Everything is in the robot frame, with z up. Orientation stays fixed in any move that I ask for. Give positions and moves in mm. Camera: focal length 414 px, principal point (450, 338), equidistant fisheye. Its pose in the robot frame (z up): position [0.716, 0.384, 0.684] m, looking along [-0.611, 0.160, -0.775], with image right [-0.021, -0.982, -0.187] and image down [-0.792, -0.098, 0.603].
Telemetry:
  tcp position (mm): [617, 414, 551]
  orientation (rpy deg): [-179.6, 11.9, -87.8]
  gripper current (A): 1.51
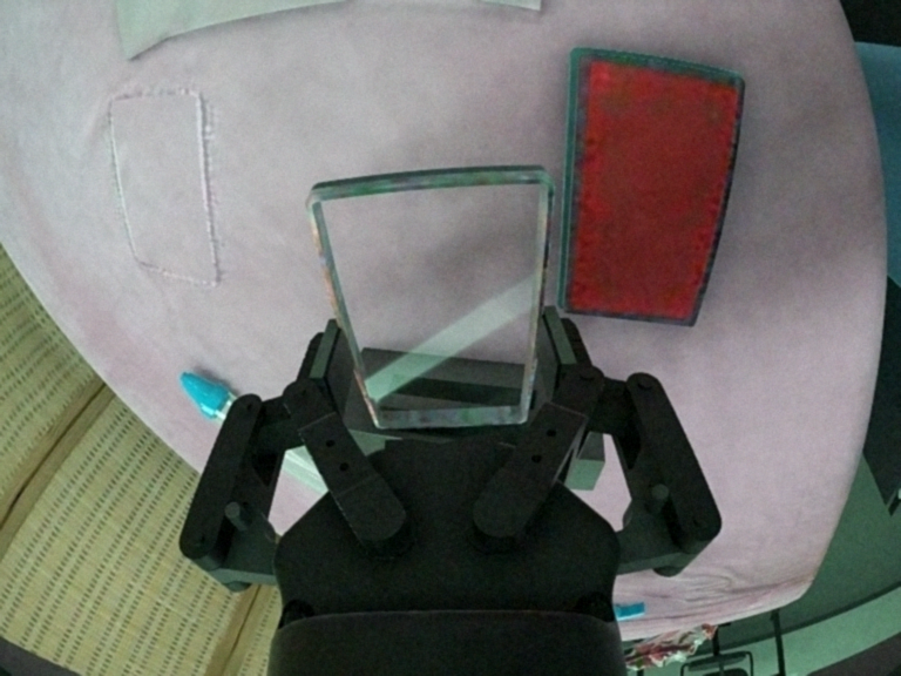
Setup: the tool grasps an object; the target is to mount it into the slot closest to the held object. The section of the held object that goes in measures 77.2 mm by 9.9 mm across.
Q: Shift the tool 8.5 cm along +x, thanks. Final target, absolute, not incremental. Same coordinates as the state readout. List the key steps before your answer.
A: Now at [617, 414, 551]
Move by [85, 0, 0]
x: 617 + 85 = 702
y: 414 + 0 = 414
z: 551 + 0 = 551
Answer: [702, 414, 551]
